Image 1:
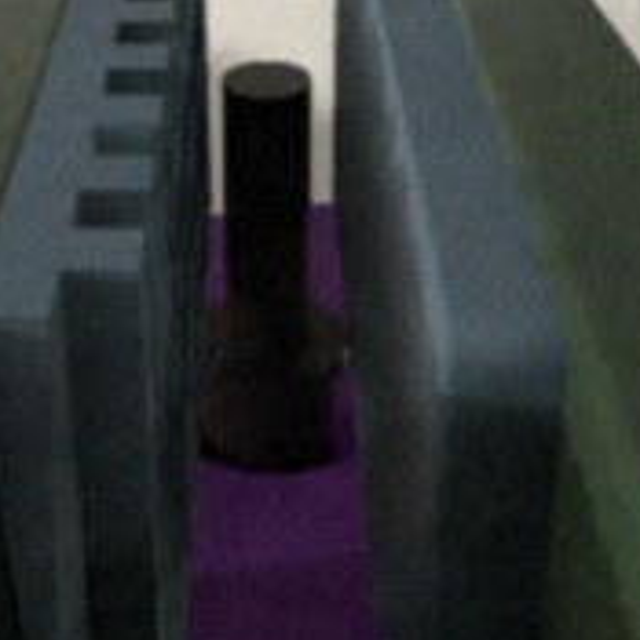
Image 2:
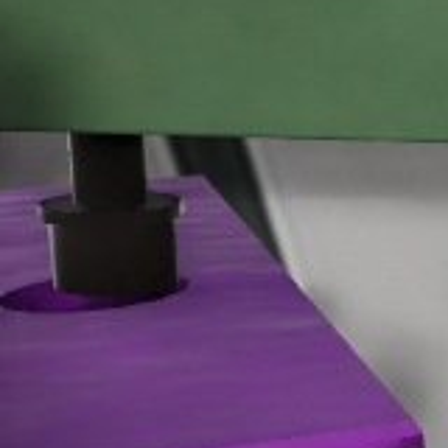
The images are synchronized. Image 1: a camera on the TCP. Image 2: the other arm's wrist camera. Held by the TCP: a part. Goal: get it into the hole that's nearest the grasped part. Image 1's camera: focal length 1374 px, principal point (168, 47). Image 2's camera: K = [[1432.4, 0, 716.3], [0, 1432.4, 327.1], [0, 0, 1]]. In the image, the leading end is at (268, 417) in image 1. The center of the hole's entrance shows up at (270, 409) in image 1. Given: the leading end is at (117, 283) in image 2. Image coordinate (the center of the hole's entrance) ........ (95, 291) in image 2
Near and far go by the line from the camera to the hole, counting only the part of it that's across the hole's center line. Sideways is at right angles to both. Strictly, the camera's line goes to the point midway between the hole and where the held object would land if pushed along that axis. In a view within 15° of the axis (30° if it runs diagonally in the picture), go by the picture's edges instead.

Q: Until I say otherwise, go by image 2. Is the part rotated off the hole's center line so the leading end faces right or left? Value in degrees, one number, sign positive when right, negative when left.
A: -3
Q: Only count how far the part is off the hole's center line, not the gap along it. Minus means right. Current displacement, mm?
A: -1.5 mm
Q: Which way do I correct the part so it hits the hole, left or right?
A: left
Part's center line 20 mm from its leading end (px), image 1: (266, 127)
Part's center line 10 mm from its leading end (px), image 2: (107, 145)
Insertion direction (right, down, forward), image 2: [0.02, 0.97, 0.25]
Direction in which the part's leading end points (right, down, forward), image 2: [-0.03, 0.97, 0.25]
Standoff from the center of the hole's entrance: 0.5 mm
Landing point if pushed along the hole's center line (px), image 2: (118, 290)
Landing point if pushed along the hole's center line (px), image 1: (268, 425)
